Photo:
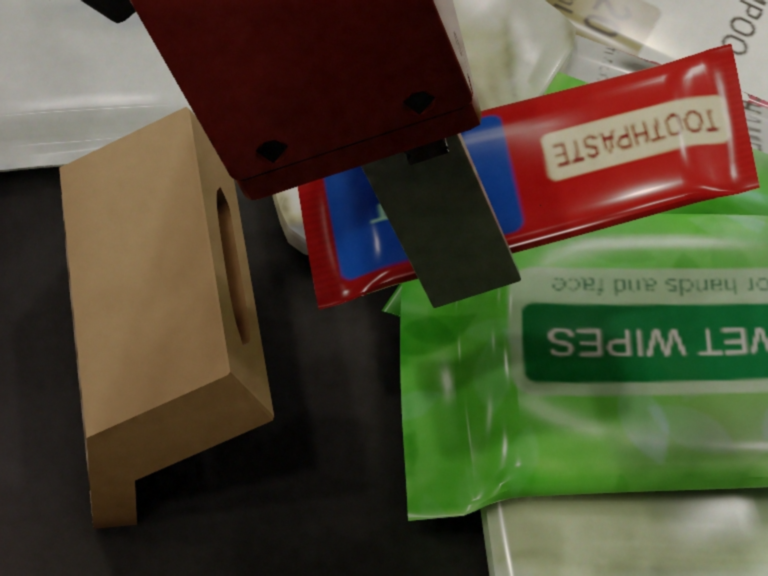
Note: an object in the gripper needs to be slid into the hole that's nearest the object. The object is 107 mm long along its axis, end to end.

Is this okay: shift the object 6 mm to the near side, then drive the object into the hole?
No. That move goes the wrong way. Swing the object's back end 9° toward the top of the picture and 10° to the near side, pivoting on its leading end. Move the object 6 mm to the far side. Then guide it straight in.

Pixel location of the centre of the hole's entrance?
(232, 264)

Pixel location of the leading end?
(303, 231)

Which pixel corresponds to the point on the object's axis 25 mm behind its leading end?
(408, 202)

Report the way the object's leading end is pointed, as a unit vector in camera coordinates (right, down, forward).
[-0.96, 0.26, 0.06]

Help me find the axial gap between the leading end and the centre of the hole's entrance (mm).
21 mm

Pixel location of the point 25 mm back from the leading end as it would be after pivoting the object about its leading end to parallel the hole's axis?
(400, 187)

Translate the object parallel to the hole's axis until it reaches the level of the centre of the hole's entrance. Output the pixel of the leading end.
(225, 267)
